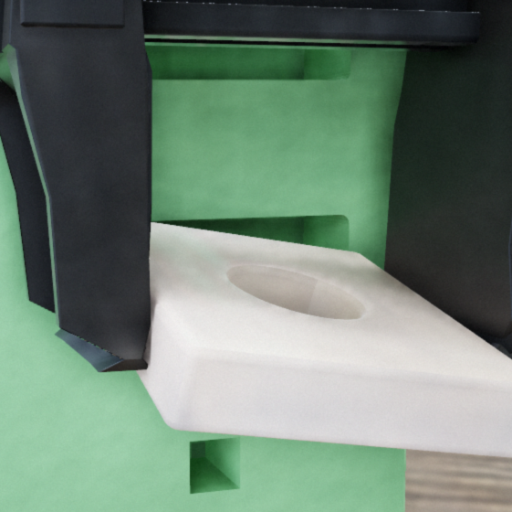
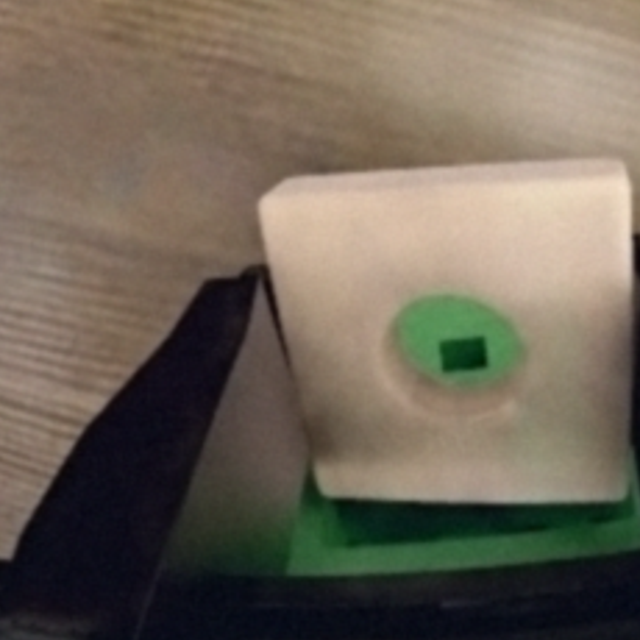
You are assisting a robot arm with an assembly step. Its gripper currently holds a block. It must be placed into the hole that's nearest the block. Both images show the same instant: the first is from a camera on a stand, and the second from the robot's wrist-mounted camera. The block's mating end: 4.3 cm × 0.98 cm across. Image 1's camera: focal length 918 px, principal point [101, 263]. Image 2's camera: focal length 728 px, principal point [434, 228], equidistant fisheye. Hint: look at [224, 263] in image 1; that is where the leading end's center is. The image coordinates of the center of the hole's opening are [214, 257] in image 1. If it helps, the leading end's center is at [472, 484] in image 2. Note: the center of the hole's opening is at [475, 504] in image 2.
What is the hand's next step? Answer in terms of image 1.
Tilt the block's tail end 13.5 deg up in the image and 4.3 deg towards the camera, pivoting on its leading end. Twist it 10.3 deg counterclockwise, as seen from its tail end. Then push it straight in.
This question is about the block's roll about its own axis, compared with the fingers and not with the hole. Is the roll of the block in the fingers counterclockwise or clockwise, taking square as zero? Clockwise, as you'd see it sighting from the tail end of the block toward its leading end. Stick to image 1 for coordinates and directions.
clockwise
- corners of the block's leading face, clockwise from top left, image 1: [93, 211], [360, 250], [341, 309], [79, 276]
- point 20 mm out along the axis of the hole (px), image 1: [266, 272]
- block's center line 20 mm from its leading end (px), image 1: [278, 316]
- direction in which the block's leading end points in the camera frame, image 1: [-0.23, -0.34, 0.91]
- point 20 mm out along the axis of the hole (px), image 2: [463, 411]
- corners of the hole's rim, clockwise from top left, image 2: [324, 484], [621, 454], [638, 517], [318, 548]
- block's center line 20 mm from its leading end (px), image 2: [458, 360]
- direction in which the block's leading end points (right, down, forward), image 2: [0.12, 0.94, 0.31]
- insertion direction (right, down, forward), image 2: [0.11, 0.84, 0.53]
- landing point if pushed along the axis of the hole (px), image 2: [475, 502]
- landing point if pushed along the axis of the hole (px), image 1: [214, 260]
